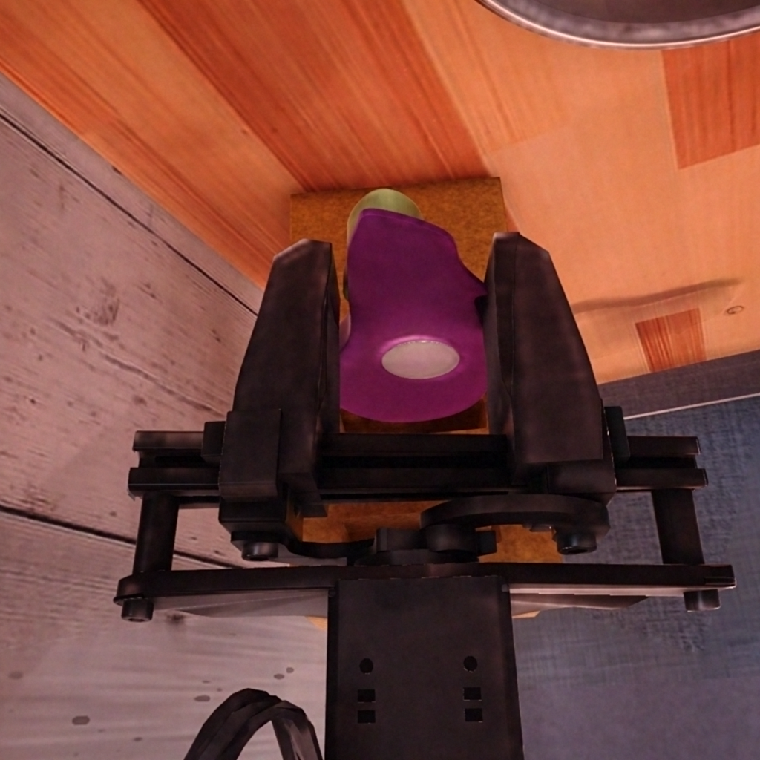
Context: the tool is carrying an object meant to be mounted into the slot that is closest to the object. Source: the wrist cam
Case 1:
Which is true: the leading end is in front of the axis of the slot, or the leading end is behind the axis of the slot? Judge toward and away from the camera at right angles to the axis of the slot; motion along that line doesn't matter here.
In front
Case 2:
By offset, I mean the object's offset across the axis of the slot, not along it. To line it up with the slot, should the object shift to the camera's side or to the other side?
the other side
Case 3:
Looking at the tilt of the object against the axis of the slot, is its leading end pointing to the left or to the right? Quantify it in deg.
0.8° right
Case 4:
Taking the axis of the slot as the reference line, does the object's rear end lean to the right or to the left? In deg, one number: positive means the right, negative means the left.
-0.8
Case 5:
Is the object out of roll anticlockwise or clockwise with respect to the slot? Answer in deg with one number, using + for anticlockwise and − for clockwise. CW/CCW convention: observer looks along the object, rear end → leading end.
-2.4
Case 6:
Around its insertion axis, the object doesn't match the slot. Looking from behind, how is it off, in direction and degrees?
Clockwise by 2.4°
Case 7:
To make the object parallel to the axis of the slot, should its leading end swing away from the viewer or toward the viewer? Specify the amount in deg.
0.9° away
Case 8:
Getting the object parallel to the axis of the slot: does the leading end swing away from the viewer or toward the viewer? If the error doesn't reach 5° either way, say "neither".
neither
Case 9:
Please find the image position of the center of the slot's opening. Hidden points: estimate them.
(411, 418)
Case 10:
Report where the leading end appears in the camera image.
(408, 408)
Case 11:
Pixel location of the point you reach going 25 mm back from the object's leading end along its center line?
(404, 368)
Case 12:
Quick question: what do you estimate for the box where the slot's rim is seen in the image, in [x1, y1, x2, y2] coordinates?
[337, 396, 487, 439]
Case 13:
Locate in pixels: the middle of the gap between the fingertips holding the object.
(410, 270)
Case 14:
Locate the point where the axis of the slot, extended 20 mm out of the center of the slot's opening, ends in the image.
(410, 390)
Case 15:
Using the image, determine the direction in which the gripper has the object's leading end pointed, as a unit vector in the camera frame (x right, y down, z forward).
[0.08, 0.44, 0.89]
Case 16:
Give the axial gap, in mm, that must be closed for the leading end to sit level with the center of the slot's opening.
12.7 mm
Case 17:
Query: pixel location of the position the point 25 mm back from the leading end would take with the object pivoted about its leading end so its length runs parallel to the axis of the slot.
(405, 369)
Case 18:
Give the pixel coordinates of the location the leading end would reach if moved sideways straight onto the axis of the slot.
(410, 401)
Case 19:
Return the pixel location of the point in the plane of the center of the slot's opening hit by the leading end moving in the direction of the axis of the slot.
(409, 425)
